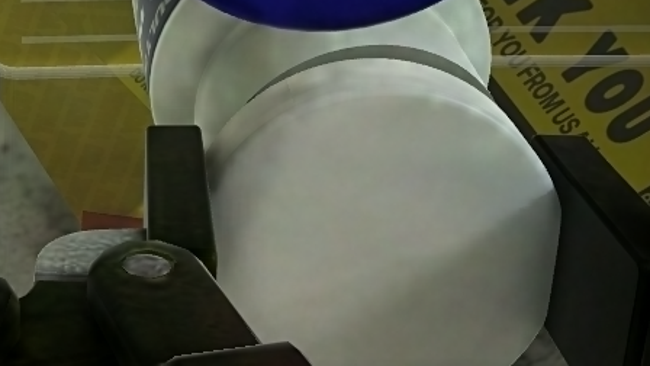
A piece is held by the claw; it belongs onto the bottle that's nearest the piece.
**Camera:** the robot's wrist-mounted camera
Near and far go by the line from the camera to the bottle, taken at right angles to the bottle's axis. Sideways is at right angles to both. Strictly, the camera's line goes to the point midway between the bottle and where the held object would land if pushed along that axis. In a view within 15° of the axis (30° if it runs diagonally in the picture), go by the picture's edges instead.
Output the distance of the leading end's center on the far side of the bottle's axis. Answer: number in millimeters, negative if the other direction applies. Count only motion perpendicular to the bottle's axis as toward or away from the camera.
2.3
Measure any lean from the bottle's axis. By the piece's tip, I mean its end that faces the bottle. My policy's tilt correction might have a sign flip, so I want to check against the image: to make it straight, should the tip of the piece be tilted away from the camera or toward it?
The tip should be tilted toward the camera.
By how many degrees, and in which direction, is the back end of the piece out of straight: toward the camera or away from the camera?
12°, toward the camera
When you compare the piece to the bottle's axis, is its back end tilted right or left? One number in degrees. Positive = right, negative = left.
0
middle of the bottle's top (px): (360, 177)
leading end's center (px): (362, 225)
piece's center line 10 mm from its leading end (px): (376, 261)
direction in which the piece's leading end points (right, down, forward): [0.01, -0.33, 0.95]
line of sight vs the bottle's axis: 39 degrees
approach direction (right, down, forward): [-0.07, -0.50, 0.86]
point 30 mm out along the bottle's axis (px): (420, 331)
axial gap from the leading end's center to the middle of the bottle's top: 6.7 mm
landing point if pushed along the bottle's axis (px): (351, 194)
